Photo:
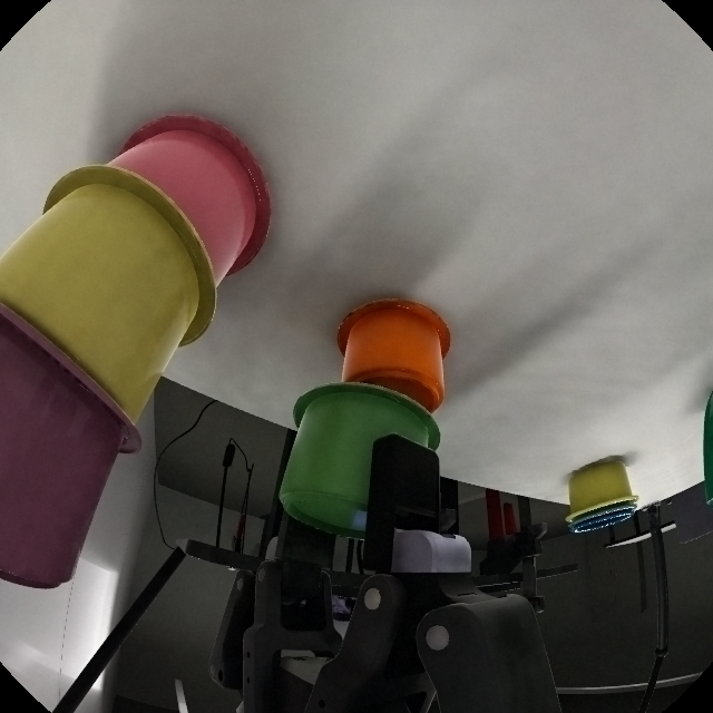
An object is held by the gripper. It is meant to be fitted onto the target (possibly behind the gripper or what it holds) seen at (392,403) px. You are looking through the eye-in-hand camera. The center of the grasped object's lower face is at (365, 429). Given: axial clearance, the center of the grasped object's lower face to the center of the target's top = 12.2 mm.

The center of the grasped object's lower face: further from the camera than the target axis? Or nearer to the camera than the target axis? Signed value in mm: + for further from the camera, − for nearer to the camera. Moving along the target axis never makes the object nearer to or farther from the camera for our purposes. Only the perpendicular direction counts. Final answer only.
-0.7
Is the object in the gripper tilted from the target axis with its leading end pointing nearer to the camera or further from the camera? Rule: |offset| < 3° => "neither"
further
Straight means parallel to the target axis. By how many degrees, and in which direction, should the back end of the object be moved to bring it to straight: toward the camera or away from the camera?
5°, away from the camera
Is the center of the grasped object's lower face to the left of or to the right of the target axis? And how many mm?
left, 9.3 mm
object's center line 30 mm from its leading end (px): (347, 504)
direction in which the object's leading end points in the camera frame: [0.21, -0.70, 0.69]
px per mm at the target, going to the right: 2.6
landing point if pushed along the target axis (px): (368, 401)
